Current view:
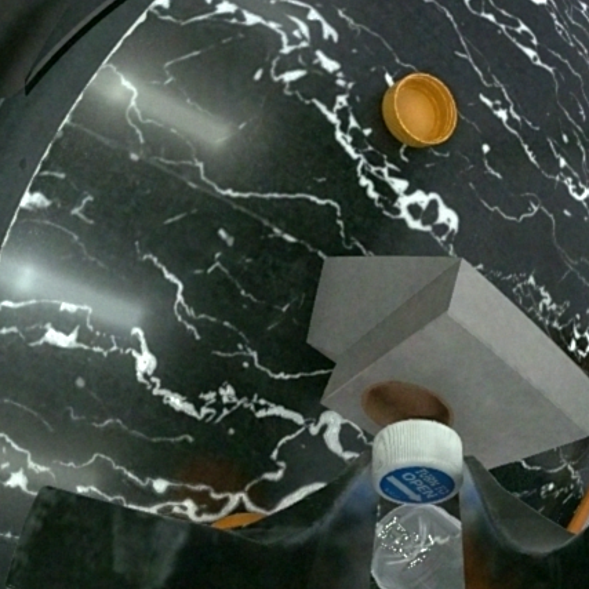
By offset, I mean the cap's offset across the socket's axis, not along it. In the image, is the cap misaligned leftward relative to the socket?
No
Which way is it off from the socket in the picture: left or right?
Right
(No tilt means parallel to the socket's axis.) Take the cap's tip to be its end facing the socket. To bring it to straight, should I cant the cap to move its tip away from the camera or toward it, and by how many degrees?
Tip toward the camera, 7.0°
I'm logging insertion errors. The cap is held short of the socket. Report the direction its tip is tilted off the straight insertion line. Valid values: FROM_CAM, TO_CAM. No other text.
FROM_CAM
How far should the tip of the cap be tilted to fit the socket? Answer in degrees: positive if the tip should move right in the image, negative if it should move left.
+11.1°
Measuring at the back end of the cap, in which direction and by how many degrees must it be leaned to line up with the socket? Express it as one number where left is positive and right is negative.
+11.1°
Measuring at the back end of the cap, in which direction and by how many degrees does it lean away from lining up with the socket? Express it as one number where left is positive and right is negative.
-11.1°
